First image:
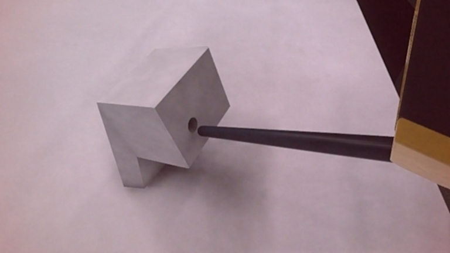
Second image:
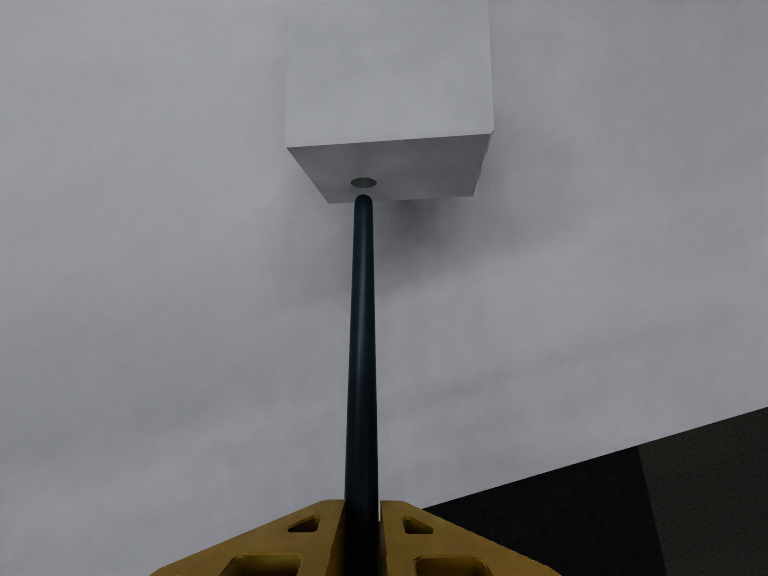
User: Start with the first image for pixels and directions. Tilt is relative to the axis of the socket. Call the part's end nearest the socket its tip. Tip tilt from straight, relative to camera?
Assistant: 2° away from the camera.
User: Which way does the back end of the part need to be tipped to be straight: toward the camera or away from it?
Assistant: The back end needs to be tipped away from the camera.
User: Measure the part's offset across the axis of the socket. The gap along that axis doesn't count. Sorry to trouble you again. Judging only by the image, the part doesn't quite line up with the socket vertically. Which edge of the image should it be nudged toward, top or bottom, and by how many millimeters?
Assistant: Top, 1.9 mm
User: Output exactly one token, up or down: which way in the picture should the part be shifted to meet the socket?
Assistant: up
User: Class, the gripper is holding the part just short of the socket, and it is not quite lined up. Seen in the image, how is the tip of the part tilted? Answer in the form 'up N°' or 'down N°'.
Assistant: down 2°
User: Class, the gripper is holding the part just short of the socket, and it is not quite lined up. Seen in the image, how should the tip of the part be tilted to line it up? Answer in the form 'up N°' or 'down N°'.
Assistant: up 2°
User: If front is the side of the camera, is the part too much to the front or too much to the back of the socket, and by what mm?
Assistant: Too much to the back, 1.5 mm.
